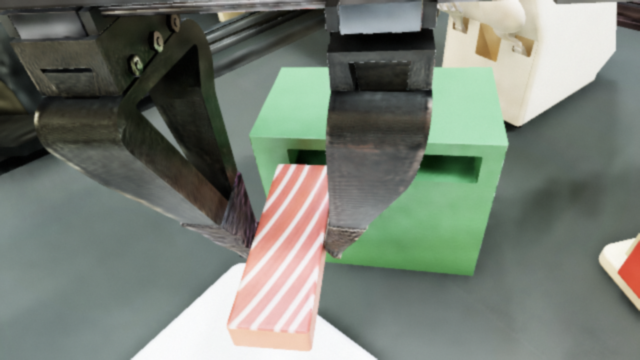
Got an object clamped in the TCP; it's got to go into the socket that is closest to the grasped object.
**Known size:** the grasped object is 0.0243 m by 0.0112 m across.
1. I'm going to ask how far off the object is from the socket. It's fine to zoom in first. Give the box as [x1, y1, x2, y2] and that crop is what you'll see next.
[110, 30, 440, 360]
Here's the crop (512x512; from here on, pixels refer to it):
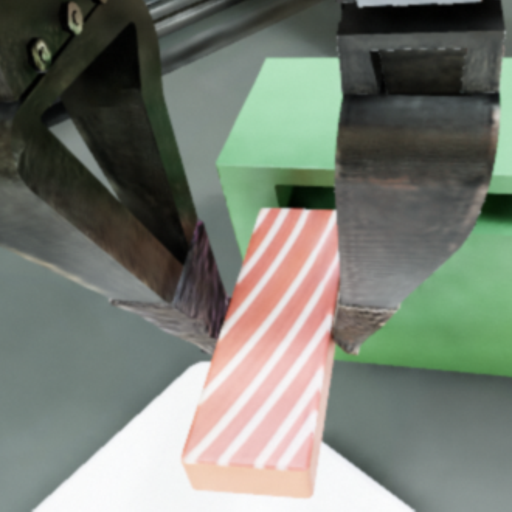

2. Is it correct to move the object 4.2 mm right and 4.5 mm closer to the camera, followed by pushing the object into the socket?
No. Swing the object's rear end 3 degrees left and 4 degrees farther from the camera, pivoting on its leading end. Turn it 2 degrees counterclockwise, as seen from its rear end. Then make that move, and guide it straight in.

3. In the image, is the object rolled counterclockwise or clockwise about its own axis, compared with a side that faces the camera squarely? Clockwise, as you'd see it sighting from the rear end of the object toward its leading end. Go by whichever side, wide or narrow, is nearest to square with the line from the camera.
Counterclockwise
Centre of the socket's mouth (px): (327, 206)
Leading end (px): (306, 223)
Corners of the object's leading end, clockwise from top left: (260, 206), (349, 209), (351, 240), (265, 236)
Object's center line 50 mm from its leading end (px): (272, 373)
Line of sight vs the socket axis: 44 degrees
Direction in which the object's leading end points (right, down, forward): [0.12, -0.66, 0.75]
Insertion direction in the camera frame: [0.18, -0.69, 0.70]
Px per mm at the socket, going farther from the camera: 2.7
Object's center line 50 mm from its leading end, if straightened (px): (259, 379)
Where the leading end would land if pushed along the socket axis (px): (309, 213)
